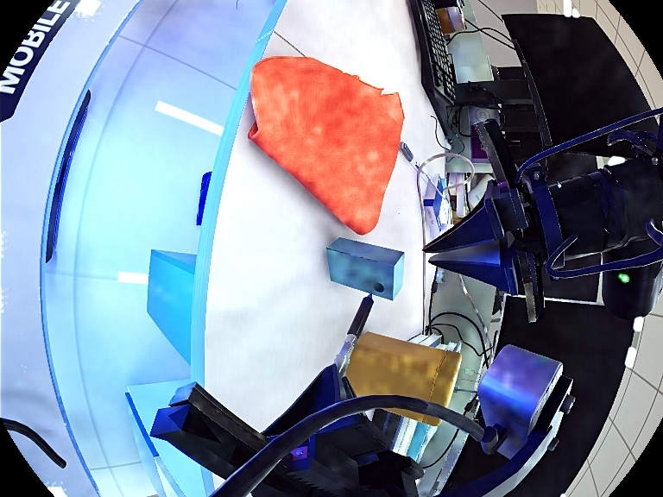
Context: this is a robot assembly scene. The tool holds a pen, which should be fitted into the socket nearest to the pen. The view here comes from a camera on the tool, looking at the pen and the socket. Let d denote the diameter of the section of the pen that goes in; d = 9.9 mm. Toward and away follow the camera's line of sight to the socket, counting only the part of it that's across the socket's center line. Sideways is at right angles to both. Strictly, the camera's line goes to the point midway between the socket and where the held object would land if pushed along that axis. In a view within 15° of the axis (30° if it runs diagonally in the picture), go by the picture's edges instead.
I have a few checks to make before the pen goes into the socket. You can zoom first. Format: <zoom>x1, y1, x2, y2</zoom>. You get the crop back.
<zoom>330, 230, 430, 330</zoom>
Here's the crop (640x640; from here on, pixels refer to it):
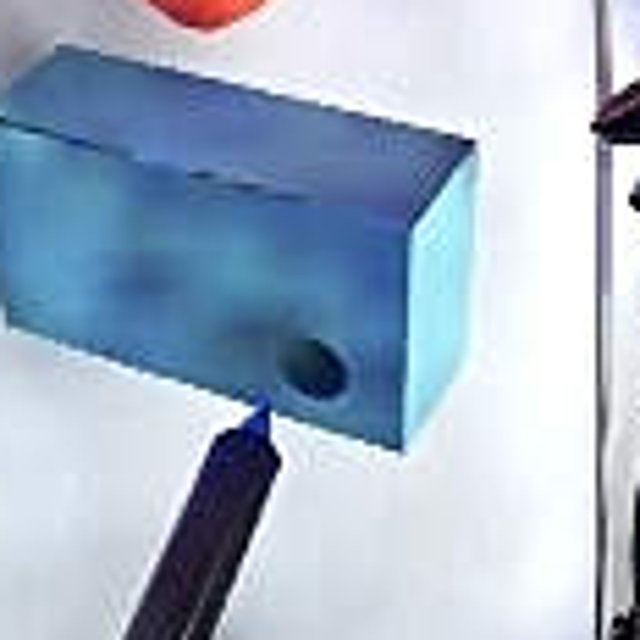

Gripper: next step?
Tilt the pen's back end 10.8 degrees left and 5.9 degrees to the far side, pivoting on its leading end. Move the pen 1.9 mm right and 4.9 mm to the near side. Then push it straight in.
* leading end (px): x=266, y=405
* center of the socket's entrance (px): x=312, y=368
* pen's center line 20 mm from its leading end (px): x=225, y=503
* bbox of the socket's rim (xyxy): [277, 336, 346, 399]
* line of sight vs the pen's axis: 43.2 degrees
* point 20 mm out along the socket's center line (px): x=243, y=457
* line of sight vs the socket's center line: 46.1 degrees
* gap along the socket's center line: 6.1 mm
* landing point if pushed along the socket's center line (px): x=286, y=379
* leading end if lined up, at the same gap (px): x=292, y=394
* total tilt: 12.3 degrees
